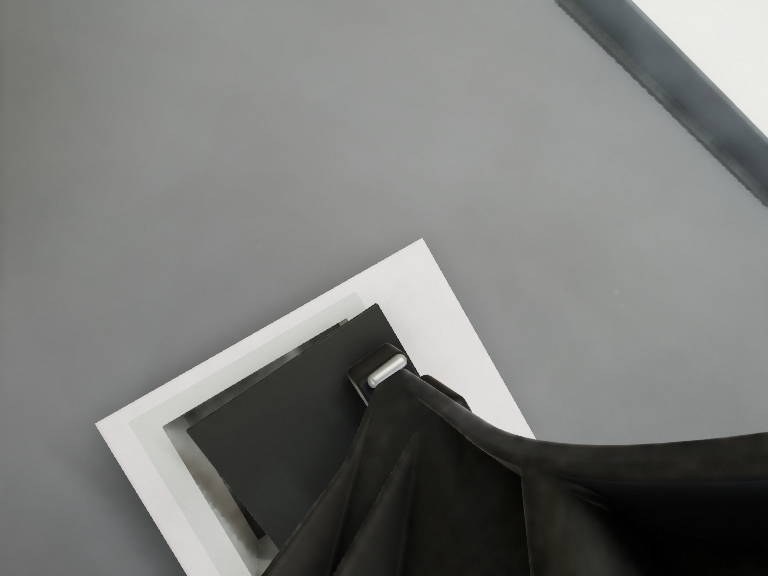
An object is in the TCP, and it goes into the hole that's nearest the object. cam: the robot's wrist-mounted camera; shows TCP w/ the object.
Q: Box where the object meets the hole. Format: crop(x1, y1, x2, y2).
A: crop(90, 116, 550, 576)
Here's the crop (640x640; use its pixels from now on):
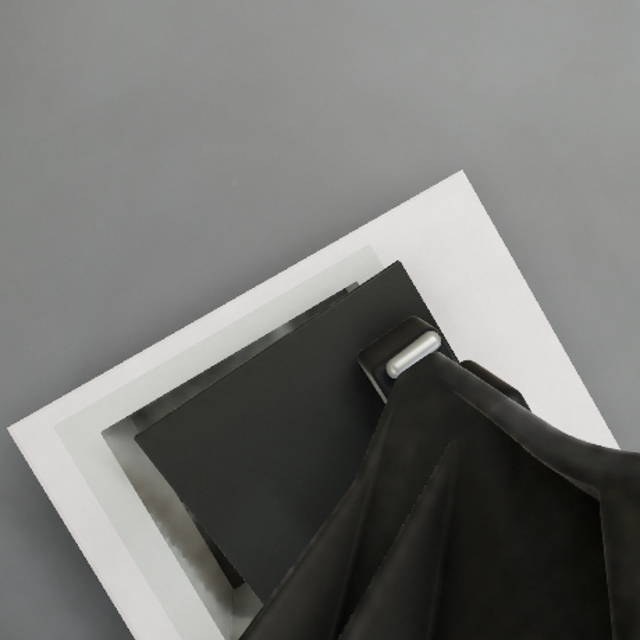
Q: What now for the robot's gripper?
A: Swing the object's back end 7 degrees left and 10 degrees up in the image, pivoting on its leading end. Turn it 3 degrees clockwise, as seen from its back end. Shift the object 10 mm left and 6 mm down in the image. Then guide it straight in.
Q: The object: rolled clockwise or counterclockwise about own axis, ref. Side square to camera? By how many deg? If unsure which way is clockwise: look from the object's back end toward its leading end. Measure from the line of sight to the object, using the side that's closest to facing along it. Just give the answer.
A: Counterclockwise, 4 degrees
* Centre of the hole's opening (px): [295, 455]
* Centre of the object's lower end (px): [338, 440]
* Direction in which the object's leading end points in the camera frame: [-0.33, -0.10, 0.94]
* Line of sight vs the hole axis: 14 degrees
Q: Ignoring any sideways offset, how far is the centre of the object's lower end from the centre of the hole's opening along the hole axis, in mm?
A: Hard to tell from nearly end-on: roughly 11 to 30 mm. A look from the side would help.
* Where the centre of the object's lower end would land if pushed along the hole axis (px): [332, 429]
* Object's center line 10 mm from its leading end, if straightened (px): [343, 450]
